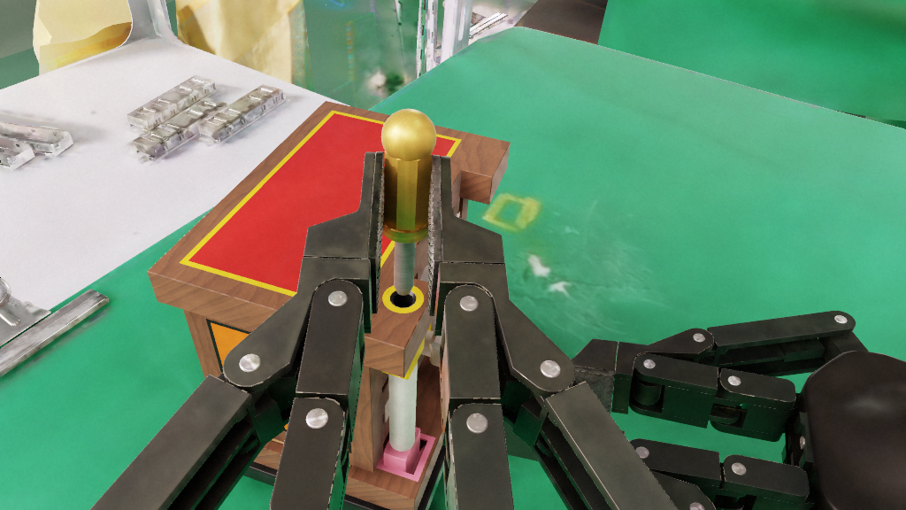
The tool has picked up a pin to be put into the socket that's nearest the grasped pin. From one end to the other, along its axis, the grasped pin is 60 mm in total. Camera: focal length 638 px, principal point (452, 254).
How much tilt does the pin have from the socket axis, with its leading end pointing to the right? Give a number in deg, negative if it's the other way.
-1
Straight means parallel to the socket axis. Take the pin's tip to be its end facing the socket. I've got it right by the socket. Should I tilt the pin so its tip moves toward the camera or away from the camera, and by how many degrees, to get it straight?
Tip away from the camera, 2°
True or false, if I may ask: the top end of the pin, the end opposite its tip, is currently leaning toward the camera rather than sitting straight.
False
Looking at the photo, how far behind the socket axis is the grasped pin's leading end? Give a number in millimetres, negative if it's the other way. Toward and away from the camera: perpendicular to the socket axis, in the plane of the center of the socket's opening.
-3
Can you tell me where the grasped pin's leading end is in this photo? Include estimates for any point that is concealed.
(403, 291)
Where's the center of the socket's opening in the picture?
(403, 298)
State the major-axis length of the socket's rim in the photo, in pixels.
23 px
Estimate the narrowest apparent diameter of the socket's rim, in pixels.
16 px
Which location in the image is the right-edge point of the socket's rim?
(414, 298)
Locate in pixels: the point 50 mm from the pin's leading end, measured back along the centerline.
(408, 147)
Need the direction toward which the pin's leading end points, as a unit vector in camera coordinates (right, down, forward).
[-0.08, 0.77, 0.63]
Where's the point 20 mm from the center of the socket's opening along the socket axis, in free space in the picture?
(403, 250)
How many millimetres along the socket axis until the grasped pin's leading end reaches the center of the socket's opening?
5 mm
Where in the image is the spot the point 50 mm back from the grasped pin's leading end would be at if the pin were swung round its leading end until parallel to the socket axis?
(405, 151)
